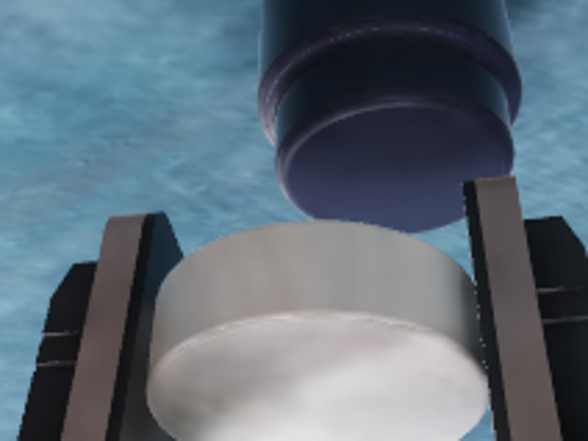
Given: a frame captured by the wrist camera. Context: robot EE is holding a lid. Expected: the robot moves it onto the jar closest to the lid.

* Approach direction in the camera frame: [-0.03, -0.72, 0.69]
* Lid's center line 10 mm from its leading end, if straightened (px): [320, 386]
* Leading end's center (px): [318, 310]
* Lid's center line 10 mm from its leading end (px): [318, 386]
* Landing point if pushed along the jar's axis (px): [313, 157]
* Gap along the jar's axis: 23.7 mm
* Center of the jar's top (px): [395, 175]
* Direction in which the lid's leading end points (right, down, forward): [-0.01, -0.71, 0.71]

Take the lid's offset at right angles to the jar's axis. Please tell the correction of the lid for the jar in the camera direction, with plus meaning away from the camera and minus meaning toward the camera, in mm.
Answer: +5.5 mm

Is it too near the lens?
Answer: Yes
